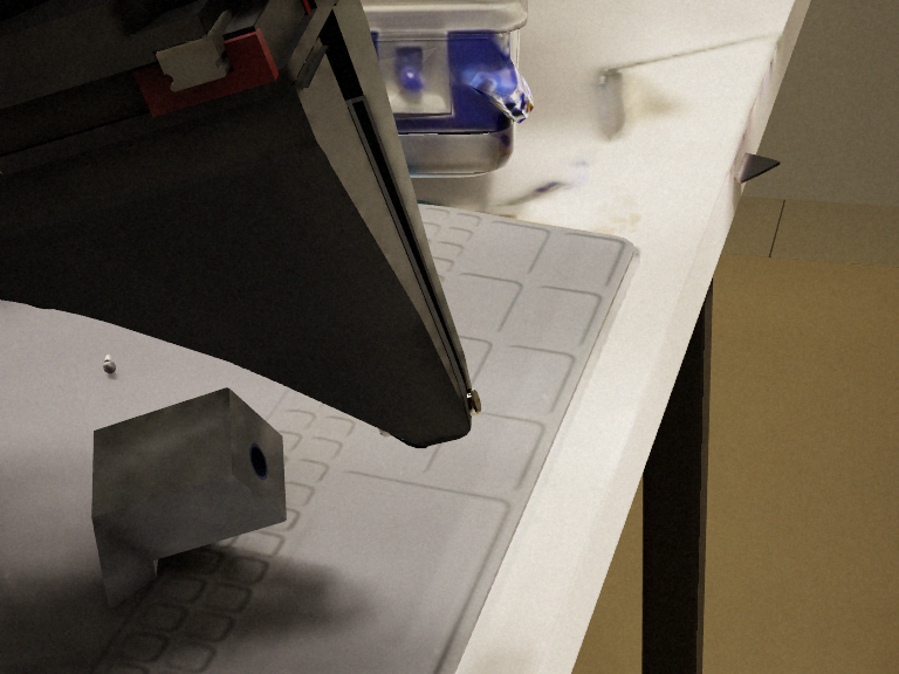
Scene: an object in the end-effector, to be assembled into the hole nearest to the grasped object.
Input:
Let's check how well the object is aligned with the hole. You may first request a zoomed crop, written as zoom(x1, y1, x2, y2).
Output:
zoom(160, 280, 530, 650)
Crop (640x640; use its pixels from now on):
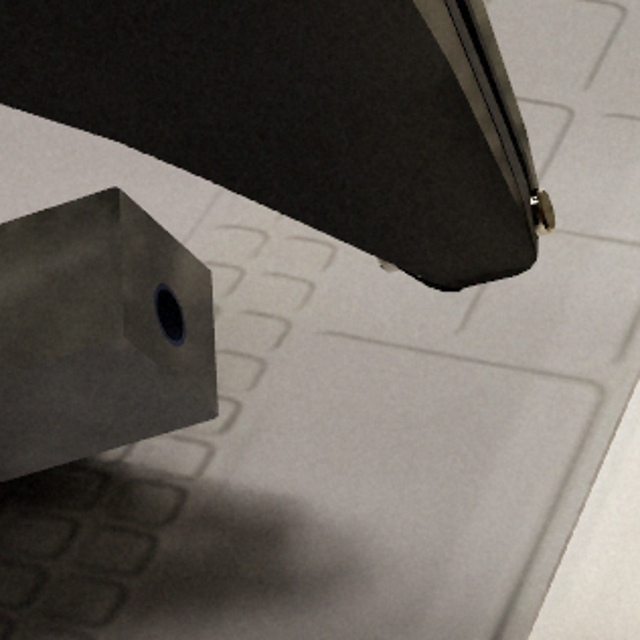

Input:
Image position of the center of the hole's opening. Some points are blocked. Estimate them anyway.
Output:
(170, 315)

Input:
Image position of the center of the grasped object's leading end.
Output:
(380, 251)

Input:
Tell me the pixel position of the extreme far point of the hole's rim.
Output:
(180, 311)

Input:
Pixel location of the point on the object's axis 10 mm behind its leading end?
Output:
(466, 230)

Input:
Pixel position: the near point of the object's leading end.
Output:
(373, 253)

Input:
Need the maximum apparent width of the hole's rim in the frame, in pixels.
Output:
54

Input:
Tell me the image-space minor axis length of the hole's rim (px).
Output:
22

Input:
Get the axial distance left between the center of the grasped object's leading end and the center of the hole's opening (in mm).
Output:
26.2

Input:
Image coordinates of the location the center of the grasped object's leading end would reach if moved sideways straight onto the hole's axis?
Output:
(381, 249)

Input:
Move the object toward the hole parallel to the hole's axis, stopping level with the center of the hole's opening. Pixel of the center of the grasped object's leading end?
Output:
(169, 316)

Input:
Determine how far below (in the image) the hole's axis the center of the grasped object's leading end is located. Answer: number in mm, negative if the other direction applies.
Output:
+0.1

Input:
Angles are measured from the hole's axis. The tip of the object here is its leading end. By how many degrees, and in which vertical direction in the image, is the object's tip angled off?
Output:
3° up

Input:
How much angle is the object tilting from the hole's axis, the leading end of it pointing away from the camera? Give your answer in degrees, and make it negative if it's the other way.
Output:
-2
